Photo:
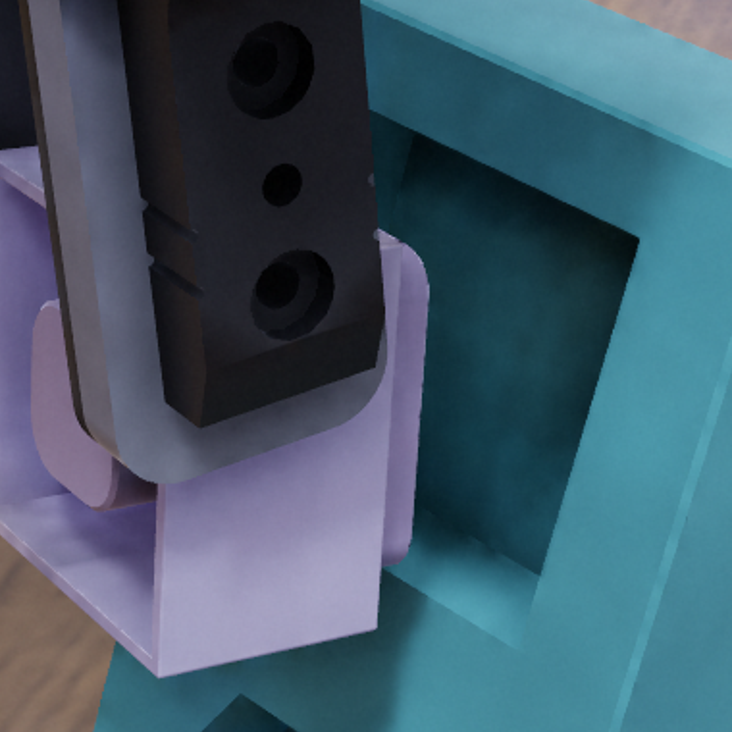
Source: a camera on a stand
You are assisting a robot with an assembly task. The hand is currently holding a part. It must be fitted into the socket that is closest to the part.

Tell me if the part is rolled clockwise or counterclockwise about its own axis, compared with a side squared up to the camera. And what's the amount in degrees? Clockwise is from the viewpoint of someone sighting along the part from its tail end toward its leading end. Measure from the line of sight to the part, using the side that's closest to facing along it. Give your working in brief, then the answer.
Across its leading end, its midline runs from [324, 512] to [342, 205]
Square to the camera, that would run from [361, 524] to [306, 199]
So it's rolled about 25° clockwise
Answer: 25° clockwise
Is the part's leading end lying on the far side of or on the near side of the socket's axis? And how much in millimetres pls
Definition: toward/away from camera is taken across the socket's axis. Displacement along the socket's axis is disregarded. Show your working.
Leading end at [333, 362], socket at [415, 361]
Gap along the axis ≈ 7.3 mm
Pushed straight in, it lands at [393, 355]
Its miss has a component of 21.5 px to the far side
Scale that way ≈ 9.15 px/mm
Offset = 21.5 / 9.15 = 2.3 mm
Answer: 2.3 mm to the far side
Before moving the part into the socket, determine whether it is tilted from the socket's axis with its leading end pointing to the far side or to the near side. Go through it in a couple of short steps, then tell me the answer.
If it were straight, the part would be seen about 43° from end-on
It's seen about 60° from end-on
Its tail end leans 60 - 43 = 17° to the far side, so its leading end points to the near side
Answer: near side
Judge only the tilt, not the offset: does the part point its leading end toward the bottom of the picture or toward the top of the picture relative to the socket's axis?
up
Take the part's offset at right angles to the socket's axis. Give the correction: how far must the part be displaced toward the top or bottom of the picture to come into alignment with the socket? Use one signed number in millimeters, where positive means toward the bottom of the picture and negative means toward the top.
+0.6 mm
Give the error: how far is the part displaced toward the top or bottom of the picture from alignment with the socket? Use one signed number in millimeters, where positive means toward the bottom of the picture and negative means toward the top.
-0.6 mm
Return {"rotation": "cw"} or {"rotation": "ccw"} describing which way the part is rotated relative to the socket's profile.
{"rotation": "ccw"}
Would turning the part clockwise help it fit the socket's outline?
Yes.
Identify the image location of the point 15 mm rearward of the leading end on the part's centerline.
[169, 389]
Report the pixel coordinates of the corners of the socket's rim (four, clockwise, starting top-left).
[317, 84], [640, 238], [518, 650], [219, 468]
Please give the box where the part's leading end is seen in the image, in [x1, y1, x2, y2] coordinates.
[244, 157, 434, 576]
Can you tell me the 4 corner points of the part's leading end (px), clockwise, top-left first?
[259, 157], [434, 257], [411, 576], [244, 453]
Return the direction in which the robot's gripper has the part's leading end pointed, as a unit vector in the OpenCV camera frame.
[0.86, -0.14, 0.49]
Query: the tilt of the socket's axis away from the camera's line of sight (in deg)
41
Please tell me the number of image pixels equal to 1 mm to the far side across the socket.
9.2
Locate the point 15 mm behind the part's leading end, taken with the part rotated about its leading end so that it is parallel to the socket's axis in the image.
[202, 376]
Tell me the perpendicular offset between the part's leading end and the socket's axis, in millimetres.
2.4
